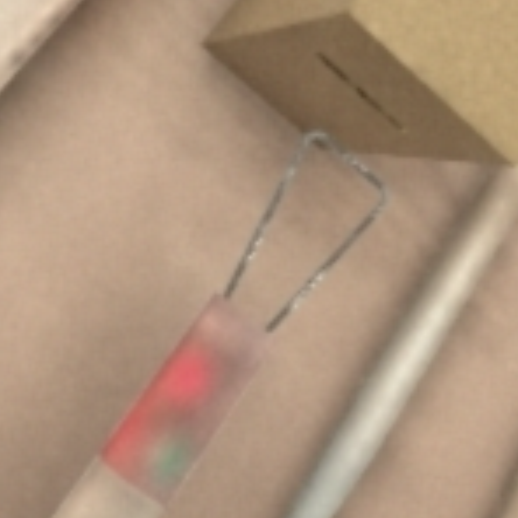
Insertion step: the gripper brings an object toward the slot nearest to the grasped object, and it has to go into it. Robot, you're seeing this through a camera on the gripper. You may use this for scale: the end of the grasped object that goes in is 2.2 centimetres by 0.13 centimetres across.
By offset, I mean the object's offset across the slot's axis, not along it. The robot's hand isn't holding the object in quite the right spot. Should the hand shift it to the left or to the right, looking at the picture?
It should shift it to the left.
